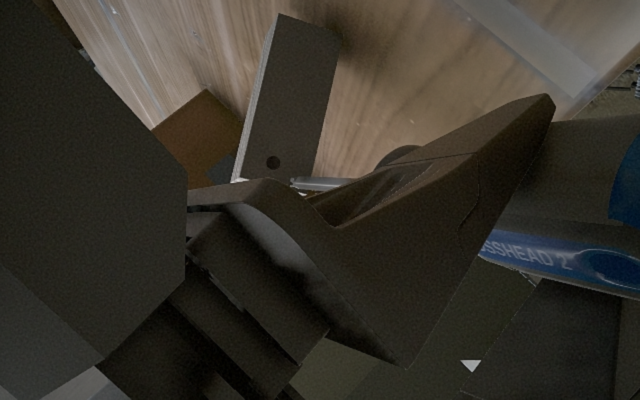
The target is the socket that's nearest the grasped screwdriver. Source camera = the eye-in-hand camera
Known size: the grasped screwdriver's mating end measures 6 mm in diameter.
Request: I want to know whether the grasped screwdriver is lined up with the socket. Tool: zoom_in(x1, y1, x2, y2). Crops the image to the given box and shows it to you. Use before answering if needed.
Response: zoom_in(240, 150, 340, 250)
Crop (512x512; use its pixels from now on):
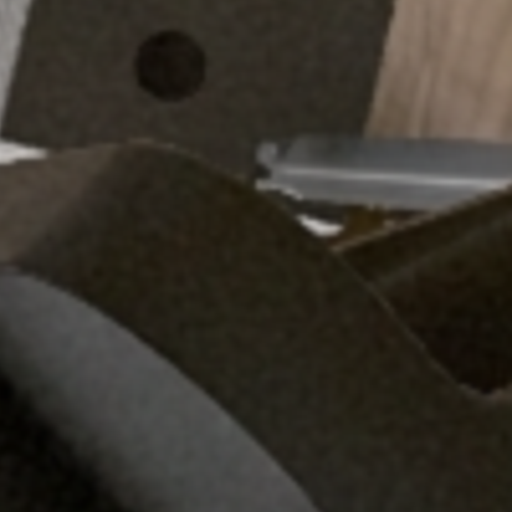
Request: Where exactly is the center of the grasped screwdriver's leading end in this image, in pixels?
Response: (263, 163)
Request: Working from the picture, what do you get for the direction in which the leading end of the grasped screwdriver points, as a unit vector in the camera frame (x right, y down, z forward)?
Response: [-0.38, -0.05, 0.92]
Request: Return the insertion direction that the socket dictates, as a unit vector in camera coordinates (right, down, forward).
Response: [-0.26, 0.04, 0.96]
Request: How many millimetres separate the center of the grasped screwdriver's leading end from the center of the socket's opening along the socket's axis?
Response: Can't tell exactly from nearly end-on: about 0 to 24 mm. A look from the side would settle it.
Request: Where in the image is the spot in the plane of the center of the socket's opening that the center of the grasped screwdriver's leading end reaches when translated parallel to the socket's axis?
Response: (252, 167)
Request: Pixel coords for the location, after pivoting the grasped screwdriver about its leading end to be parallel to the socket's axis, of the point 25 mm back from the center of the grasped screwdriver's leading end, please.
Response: (326, 143)
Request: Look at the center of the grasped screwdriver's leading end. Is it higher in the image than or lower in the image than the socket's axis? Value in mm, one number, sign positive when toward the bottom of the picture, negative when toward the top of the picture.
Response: 9.5
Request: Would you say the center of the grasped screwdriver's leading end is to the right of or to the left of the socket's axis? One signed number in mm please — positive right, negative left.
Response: 8.0
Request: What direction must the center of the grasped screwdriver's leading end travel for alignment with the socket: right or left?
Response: Left
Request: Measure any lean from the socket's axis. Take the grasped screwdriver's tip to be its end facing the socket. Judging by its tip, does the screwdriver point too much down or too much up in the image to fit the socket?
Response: up
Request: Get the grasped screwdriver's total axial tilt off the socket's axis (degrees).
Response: 9
